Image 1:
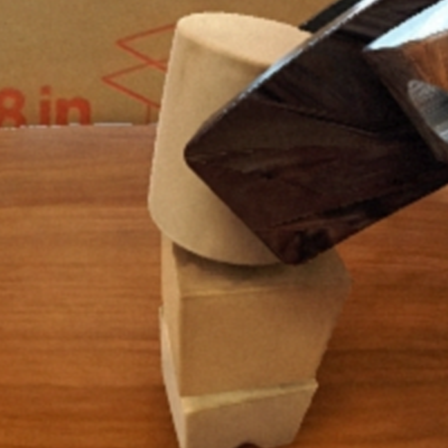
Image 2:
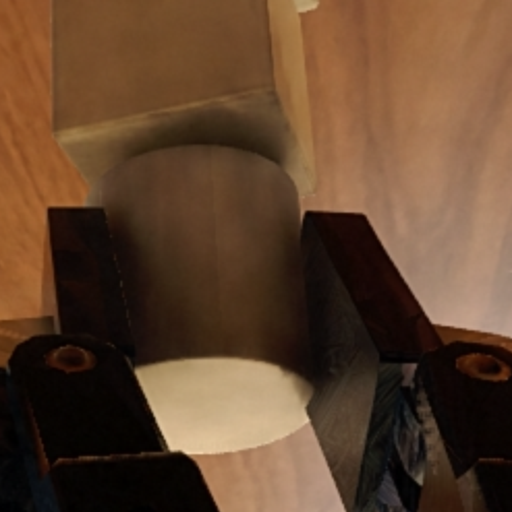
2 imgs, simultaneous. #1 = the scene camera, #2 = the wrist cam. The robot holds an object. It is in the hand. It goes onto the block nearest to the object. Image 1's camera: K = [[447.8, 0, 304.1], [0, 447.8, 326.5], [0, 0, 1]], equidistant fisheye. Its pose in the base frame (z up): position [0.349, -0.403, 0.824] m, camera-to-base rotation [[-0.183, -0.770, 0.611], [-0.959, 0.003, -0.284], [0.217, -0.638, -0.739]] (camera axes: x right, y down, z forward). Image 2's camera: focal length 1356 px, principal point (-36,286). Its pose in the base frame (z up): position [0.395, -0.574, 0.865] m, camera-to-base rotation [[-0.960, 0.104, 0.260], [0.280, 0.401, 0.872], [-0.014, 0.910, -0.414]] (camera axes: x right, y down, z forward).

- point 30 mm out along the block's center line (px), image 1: (284,65)
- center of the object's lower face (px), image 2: (190,205)
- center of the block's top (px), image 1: (251,229)
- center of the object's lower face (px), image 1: (232,209)
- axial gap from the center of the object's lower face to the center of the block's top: 3.7 mm
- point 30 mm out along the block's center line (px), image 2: (203,379)
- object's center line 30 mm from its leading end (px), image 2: (203,408)

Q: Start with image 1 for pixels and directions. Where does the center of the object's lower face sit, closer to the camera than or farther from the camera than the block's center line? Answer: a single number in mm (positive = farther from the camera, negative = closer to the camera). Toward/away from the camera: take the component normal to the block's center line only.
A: 0.0
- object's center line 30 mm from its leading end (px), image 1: (282,41)
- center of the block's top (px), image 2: (189,167)
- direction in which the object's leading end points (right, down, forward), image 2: [0.03, -0.87, 0.50]

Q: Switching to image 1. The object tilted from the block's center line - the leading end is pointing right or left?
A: left

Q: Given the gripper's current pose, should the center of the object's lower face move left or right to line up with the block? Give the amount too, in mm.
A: right, 3.8 mm

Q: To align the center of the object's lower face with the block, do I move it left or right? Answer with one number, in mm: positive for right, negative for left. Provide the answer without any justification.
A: 3.8
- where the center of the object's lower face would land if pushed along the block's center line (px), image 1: (229,226)
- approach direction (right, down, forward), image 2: [0.01, -0.91, 0.41]
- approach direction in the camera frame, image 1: [-0.22, 0.64, 0.74]
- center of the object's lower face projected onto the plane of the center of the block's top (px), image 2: (188,181)
